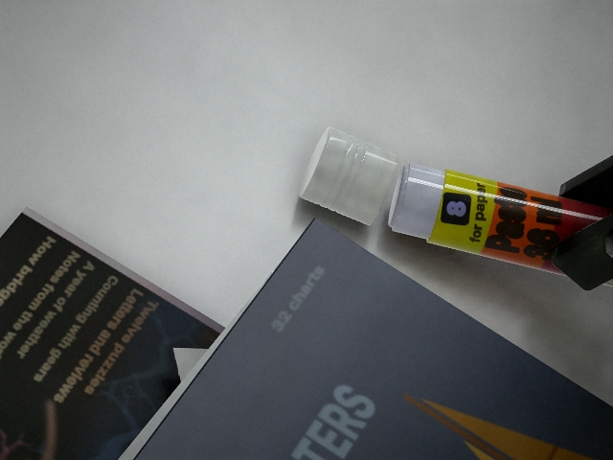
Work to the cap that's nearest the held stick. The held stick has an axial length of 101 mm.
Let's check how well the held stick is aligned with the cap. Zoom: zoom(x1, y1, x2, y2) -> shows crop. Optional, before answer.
zoom(313, 80, 613, 380)
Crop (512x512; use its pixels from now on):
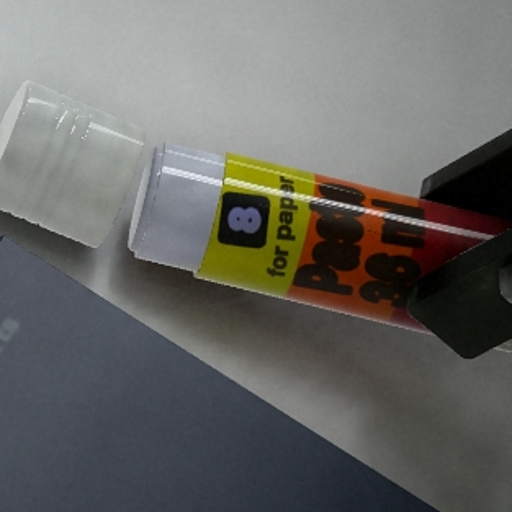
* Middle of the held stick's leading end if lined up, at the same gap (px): [140, 197]
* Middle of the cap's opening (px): [119, 188]
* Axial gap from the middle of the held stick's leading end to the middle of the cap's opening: 5.3 mm
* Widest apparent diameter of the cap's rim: 118 px
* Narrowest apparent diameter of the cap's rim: 17 px
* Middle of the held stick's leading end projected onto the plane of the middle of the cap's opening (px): [118, 188]
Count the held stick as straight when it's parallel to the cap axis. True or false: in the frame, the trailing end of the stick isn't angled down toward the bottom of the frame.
True
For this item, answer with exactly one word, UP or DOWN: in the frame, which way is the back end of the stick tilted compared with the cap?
UP
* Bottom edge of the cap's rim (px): [95, 244]
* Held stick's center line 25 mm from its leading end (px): [248, 223]
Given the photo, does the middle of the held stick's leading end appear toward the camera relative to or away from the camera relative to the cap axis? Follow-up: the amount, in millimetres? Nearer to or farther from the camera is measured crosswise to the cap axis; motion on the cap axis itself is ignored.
Unclear from this view: somewhere between 7.0 mm toward and 4.0 mm away. I'd look again from closer, or from another side.
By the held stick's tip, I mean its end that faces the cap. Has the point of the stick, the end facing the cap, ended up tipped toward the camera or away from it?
Away from it
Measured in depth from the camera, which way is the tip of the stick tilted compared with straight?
Away from the camera
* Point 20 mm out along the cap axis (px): [200, 222]
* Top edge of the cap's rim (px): [142, 133]
